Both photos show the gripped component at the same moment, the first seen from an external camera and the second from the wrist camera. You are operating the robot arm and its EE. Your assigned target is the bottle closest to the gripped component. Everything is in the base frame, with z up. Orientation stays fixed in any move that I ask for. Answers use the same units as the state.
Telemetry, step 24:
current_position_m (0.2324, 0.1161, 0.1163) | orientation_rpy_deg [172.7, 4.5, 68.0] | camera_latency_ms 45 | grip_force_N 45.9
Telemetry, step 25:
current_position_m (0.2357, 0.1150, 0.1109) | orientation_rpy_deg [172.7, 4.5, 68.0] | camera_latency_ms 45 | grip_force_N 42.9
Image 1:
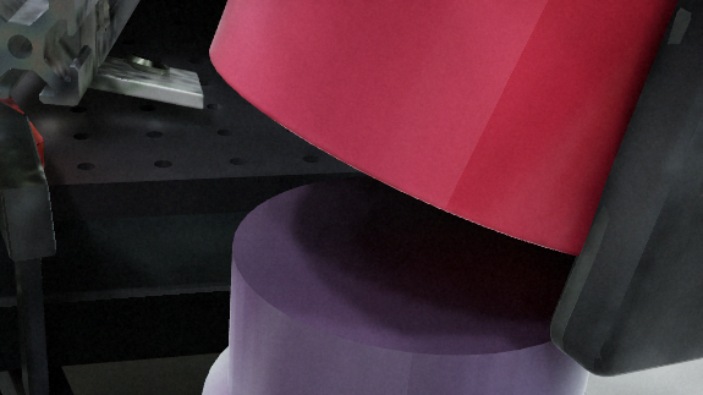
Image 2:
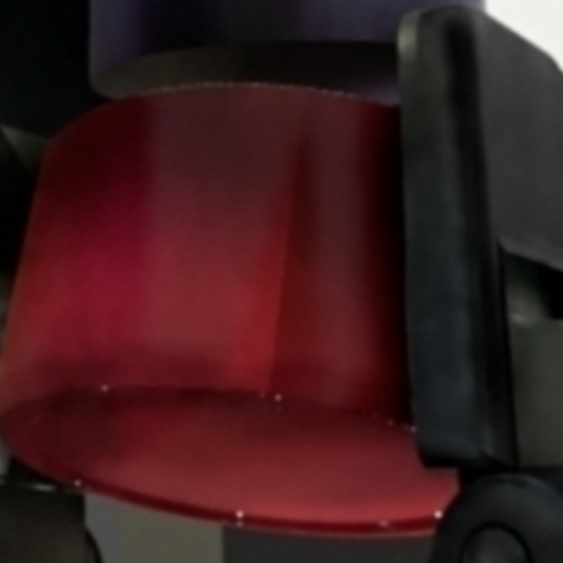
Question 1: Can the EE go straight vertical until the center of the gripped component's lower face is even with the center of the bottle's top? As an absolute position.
(0.2357, 0.1150, 0.0980)

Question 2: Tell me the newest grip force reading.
42.9 N

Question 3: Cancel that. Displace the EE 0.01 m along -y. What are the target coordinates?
(0.2357, 0.1050, 0.1109)
